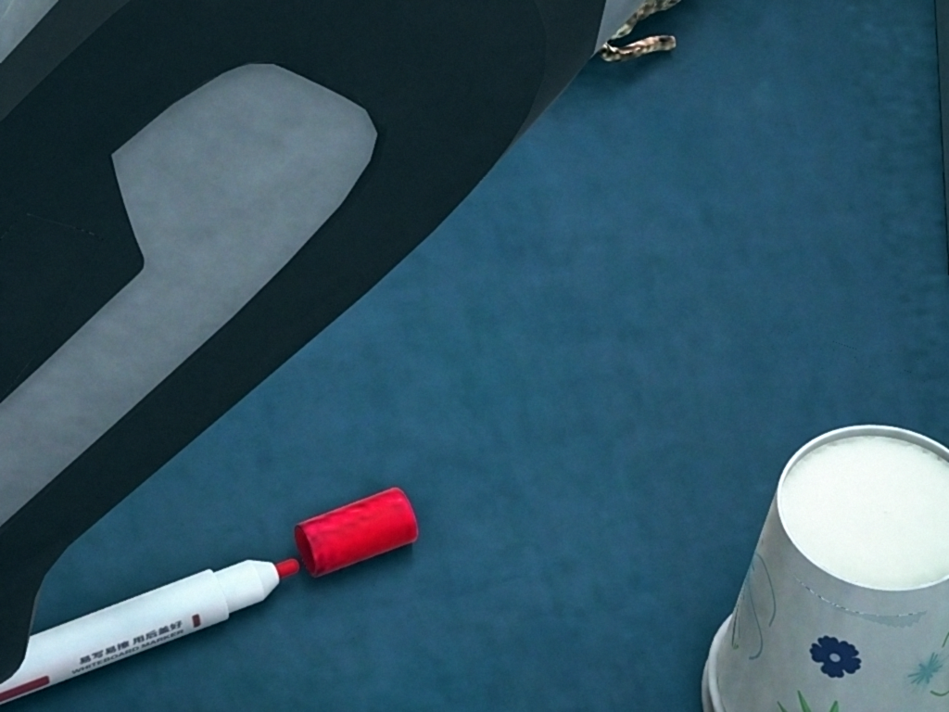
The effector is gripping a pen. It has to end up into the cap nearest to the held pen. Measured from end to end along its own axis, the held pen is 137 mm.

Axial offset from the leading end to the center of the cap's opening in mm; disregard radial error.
3.1 mm

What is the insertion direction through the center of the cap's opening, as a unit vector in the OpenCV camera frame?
[0.90, -0.32, 0.30]

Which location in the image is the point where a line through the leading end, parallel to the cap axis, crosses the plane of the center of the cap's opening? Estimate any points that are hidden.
(308, 560)

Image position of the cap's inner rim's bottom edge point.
(313, 574)

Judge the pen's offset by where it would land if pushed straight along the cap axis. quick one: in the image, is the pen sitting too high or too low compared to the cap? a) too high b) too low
b

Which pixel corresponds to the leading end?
(298, 564)

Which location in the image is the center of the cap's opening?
(305, 551)

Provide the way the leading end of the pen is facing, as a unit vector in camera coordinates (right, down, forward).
[0.89, -0.32, 0.32]
